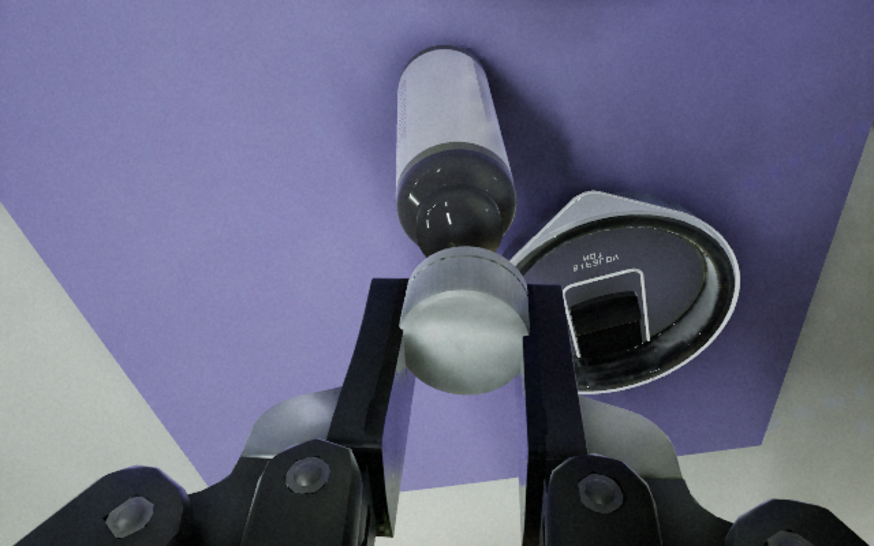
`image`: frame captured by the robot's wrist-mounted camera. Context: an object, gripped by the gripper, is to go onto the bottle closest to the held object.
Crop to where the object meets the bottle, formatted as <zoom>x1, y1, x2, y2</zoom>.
<zoom>310, 100, 560, 350</zoom>
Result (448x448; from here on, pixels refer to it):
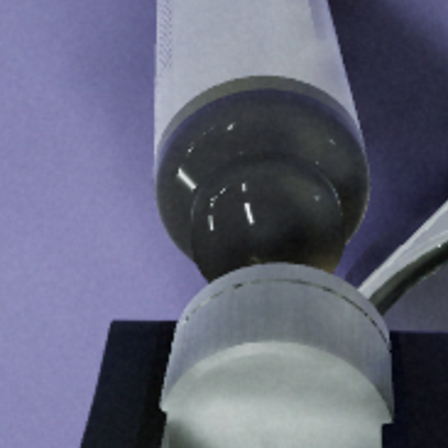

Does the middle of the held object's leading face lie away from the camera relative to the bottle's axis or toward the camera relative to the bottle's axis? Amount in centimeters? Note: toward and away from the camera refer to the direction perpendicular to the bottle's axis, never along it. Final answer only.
Away, 0.45 cm

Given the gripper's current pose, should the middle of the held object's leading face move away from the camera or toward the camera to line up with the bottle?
Toward

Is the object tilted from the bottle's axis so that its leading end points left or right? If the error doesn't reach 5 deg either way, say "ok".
Right

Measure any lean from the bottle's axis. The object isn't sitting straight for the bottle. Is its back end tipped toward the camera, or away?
Toward

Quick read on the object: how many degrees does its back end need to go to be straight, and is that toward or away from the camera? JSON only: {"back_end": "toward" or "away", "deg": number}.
{"back_end": "away", "deg": 10}

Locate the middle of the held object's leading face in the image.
(281, 358)

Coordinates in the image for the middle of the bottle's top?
(269, 244)

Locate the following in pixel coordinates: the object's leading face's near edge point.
(271, 261)

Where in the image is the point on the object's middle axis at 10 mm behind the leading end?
(276, 419)

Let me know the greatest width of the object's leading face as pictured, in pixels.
221 px

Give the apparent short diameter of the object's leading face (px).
184 px

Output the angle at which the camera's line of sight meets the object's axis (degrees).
33 deg

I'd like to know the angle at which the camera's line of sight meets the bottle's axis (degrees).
37 deg

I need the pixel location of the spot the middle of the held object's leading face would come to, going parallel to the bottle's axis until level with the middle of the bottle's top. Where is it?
(271, 278)

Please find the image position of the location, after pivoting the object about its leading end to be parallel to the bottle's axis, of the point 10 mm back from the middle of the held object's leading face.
(290, 432)

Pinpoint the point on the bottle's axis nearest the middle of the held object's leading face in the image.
(278, 323)
